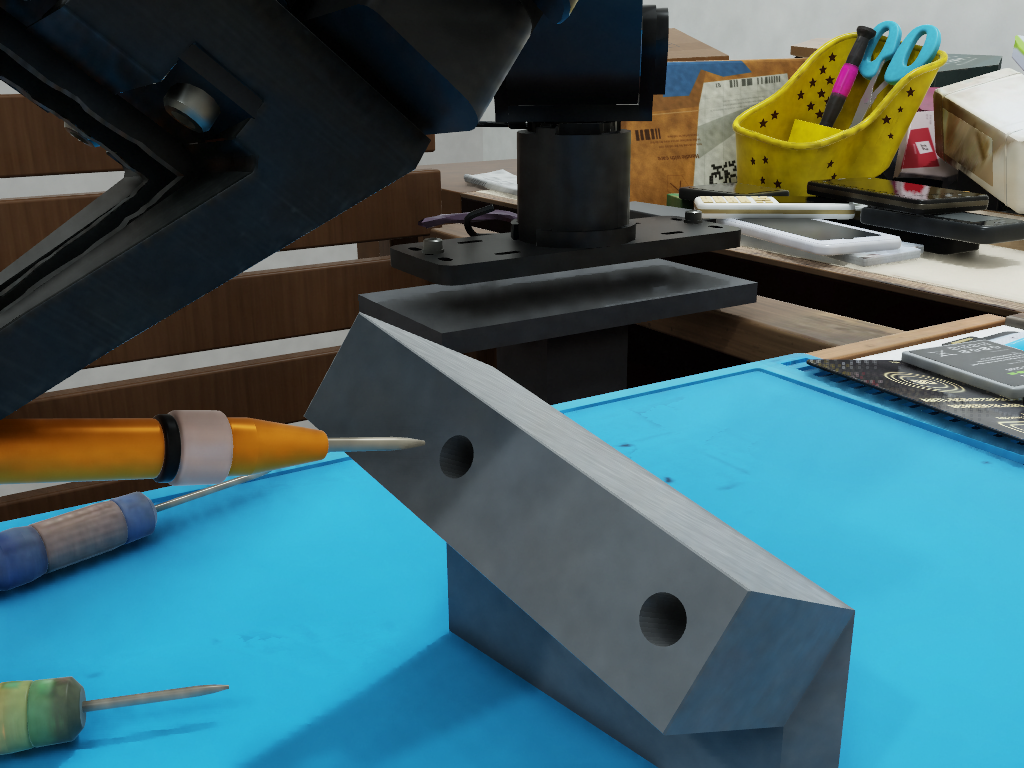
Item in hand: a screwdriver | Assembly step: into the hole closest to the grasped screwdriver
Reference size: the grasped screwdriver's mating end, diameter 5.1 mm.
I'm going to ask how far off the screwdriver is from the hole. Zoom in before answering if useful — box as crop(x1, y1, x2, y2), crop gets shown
crop(210, 300, 530, 620)
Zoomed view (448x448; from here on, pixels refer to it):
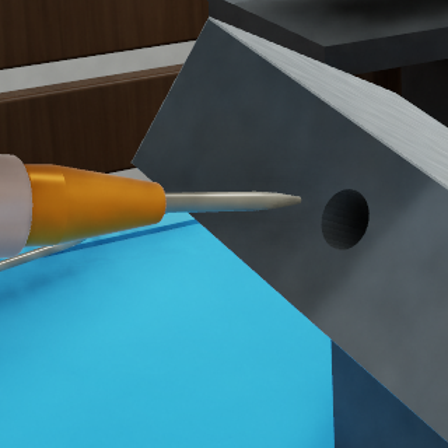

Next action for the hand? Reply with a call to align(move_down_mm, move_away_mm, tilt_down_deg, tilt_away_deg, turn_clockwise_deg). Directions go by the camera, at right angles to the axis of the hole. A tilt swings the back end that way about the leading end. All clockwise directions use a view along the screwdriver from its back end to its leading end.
align(0.7, -1.6, -14, -14, 0)
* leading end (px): x=299, y=200
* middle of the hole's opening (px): x=344, y=219
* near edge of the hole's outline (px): x=367, y=226
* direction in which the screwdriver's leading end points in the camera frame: [0.79, 0.02, 0.61]
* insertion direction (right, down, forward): [0.59, 0.23, 0.77]
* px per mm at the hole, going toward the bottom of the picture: 8.5
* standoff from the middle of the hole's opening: 6.8 mm
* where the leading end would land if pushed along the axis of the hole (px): x=336, y=211
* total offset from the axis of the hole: 1.7 mm
